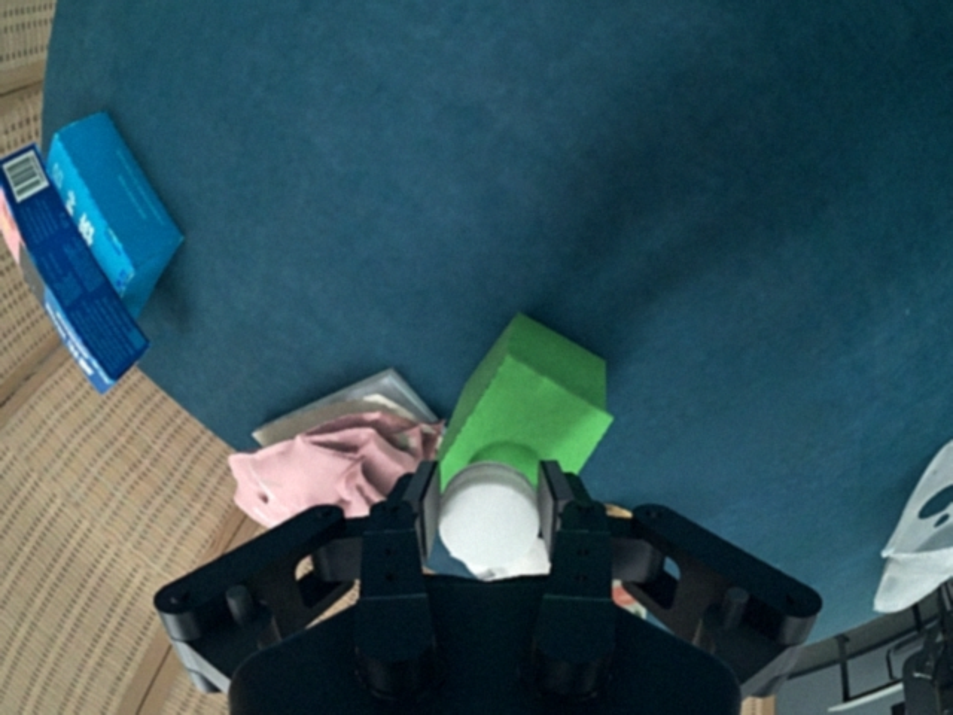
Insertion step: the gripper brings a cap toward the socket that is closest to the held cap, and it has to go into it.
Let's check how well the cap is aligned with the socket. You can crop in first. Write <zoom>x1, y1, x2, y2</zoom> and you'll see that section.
<zoom>390, 380, 590, 580</zoom>
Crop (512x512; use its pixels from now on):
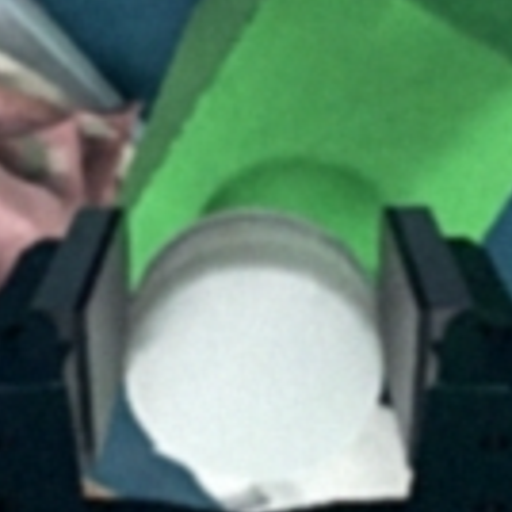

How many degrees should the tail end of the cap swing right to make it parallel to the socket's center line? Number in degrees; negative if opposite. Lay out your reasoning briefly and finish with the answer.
Leading end at [254, 321]
10 mm back along its center line: [254, 351]
If it were straight, that would be at [254, 351]
The difference has a component of 0.3 px left
At about 6.94 px/mm, that's 0.3 / 6.94 = 0.0 mm
Its tail end leans asin(0.0 / 10) = 0° that way
So: 0

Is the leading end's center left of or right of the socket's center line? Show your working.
Leading end at [254, 321], socket at [296, 256]
Gap along the axis ≈ 31.4 mm
Pushed straight in, it lands at [254, 246]
Its miss has a component of 41.7 px left
Scale that way ≈ 5.53 px/mm
Offset = 41.7 / 5.53 = 7.5 mm
So: left

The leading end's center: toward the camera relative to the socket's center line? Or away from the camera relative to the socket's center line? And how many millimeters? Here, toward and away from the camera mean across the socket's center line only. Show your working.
Leading end at [254, 321], socket at [296, 256]
Gap along the axis ≈ 31.4 mm
Pushed straight in, it lands at [254, 246]
Its miss has a component of 12.3 px toward the camera
Scale that way ≈ 5.05 px/mm
Offset = 12.3 / 5.05 = 2.4 mm
So: 2.4 mm toward

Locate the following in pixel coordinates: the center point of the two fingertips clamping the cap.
[253, 285]

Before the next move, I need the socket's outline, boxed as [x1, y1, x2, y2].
[188, 154, 403, 350]

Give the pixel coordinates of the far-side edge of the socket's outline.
[300, 350]

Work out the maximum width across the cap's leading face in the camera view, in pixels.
247

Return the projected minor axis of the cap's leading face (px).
217

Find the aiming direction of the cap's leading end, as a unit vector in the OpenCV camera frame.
[0.03, -0.09, 1.00]
